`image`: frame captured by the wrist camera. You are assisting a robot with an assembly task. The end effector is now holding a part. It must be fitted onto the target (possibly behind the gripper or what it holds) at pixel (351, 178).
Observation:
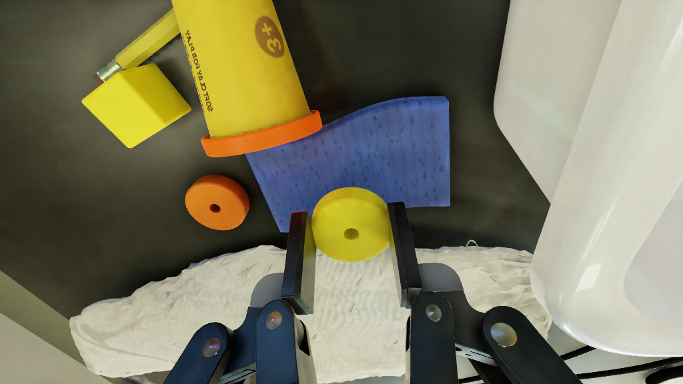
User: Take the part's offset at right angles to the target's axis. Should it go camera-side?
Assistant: Yes.

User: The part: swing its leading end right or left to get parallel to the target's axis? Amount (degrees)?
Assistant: right, 0.6°
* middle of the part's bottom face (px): (351, 218)
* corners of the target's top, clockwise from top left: (235, 147), (447, 91), (455, 206), (283, 238)
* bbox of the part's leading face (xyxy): [312, 185, 390, 247]
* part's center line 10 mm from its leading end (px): (351, 232)
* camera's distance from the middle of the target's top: 15.3 cm
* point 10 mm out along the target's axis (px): (350, 187)
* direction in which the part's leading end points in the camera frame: [0.02, -0.54, 0.84]
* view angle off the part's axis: 38.0°
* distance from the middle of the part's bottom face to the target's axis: 4.6 mm
